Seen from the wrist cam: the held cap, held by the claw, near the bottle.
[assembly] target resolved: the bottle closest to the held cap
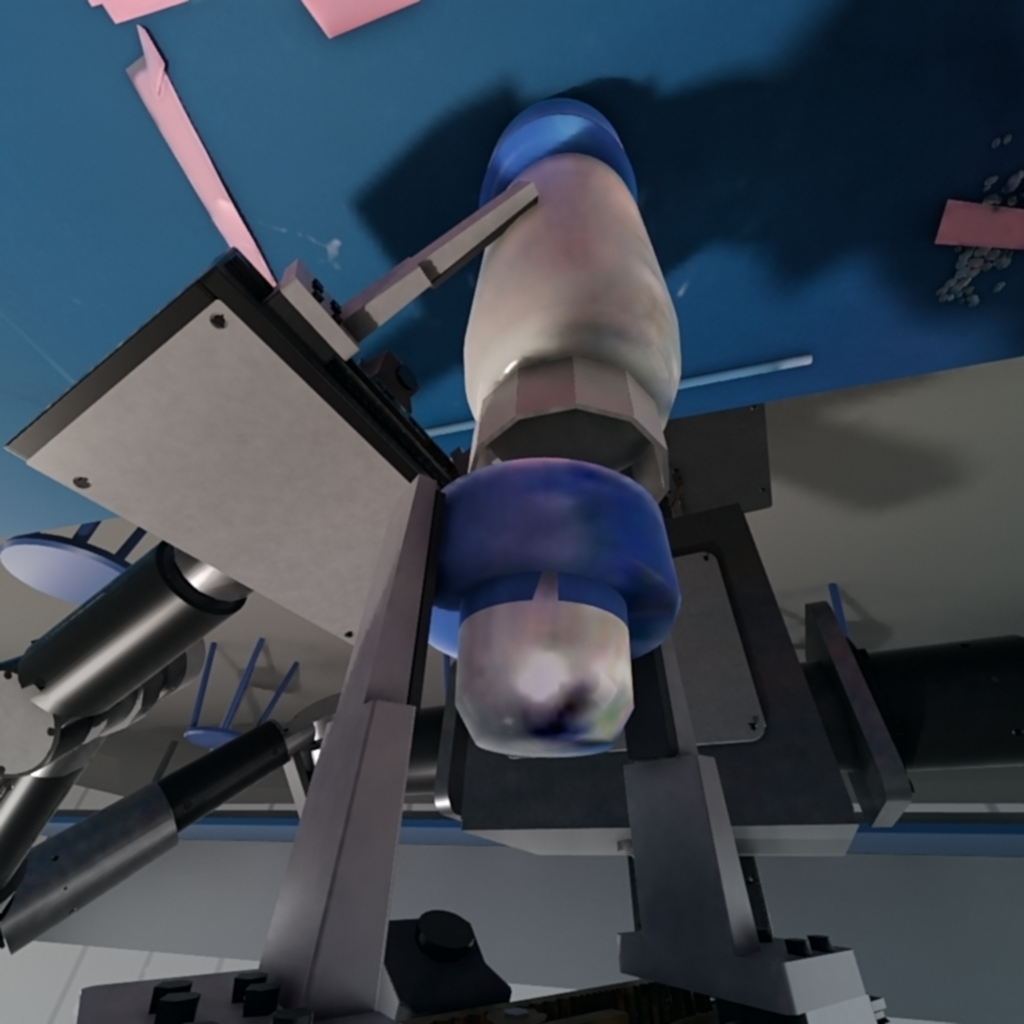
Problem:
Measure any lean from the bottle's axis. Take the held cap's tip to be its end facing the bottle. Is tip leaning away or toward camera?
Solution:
toward
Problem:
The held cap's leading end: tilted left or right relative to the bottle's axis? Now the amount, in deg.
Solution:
0.4° left
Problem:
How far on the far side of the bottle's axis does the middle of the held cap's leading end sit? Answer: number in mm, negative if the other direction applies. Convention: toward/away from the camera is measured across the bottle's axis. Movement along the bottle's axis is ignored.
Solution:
3.7
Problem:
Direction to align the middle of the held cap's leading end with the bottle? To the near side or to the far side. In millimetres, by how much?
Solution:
3.7 mm to the near side
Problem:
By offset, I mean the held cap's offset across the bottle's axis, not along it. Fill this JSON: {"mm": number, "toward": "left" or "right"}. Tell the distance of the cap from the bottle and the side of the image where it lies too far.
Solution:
{"mm": 6.9, "toward": "left"}
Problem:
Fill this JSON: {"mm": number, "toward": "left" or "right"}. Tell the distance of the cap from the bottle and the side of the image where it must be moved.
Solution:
{"mm": 6.9, "toward": "right"}
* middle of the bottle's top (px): [567, 487]
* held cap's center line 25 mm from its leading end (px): [542, 632]
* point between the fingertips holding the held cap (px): [539, 546]
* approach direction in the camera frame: [0.04, -0.75, 0.66]
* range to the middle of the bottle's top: 12.7 cm
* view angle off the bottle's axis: 45.9°
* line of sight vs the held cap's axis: 56.5°
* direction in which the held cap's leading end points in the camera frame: [0.03, -0.80, 0.60]
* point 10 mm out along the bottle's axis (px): [568, 515]
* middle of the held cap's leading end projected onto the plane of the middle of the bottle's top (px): [541, 497]
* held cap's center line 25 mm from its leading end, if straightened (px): [541, 628]
